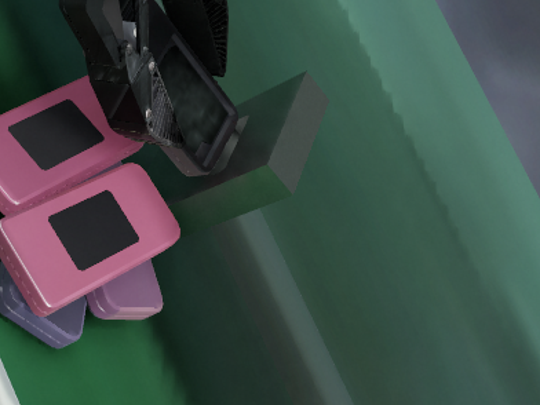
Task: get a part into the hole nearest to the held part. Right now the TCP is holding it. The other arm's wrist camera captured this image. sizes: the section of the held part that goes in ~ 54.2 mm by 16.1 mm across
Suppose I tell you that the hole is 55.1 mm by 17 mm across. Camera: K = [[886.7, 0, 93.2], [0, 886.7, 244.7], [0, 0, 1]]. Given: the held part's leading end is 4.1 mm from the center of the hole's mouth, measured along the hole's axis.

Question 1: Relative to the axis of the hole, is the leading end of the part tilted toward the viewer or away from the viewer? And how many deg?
Away, 10°

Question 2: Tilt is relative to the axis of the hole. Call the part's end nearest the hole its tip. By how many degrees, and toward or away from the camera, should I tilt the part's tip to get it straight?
10 degrees, toward the camera.

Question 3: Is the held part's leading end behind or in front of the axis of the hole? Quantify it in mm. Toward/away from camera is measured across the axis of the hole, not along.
Unclear from this view: probably between 11.0 mm in front and 1.0 mm in front. I'd look again from closer, or from another side.

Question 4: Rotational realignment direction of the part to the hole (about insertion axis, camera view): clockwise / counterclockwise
counterclockwise

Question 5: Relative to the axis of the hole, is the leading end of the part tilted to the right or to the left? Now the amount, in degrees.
Left, 2°

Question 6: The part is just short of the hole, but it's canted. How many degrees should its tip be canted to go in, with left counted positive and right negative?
-2°
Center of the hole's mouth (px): (227, 145)
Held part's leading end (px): (217, 149)
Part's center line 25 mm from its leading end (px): (194, 121)
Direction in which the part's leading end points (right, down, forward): [0.60, 0.61, 0.51]
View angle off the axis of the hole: 69°
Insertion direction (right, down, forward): [0.66, 0.67, 0.34]
